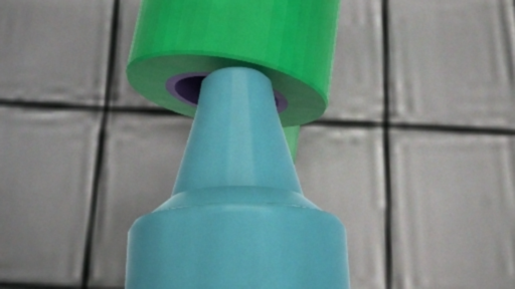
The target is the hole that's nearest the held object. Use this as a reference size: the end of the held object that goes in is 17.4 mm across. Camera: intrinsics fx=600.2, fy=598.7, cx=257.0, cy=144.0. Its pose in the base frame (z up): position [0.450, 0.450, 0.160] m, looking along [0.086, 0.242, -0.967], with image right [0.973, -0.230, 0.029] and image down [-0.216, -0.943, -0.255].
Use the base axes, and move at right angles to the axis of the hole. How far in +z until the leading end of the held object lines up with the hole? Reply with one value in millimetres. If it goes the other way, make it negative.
-14
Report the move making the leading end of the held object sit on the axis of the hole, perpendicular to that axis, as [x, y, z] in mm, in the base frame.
[-2.0, 0.8, -13.8]
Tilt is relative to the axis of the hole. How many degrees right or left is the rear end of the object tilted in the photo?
9° right.
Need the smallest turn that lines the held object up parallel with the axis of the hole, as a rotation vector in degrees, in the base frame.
[2, -1, -9]
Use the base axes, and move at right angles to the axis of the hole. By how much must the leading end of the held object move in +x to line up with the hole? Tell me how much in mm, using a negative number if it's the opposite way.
-2
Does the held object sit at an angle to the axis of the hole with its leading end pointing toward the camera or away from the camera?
Away
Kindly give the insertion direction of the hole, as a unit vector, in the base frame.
[0.37, 0.93, 0.00]
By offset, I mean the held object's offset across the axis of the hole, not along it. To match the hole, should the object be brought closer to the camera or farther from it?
Farther
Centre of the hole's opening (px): [226, 96]
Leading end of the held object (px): [236, 78]
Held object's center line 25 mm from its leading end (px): [237, 227]
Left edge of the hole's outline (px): [174, 87]
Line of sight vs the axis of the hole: 71°
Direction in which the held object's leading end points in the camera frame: [-0.02, -0.95, 0.30]
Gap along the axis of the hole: 1 mm
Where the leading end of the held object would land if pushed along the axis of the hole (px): [237, 71]
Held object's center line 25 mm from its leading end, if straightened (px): [211, 226]
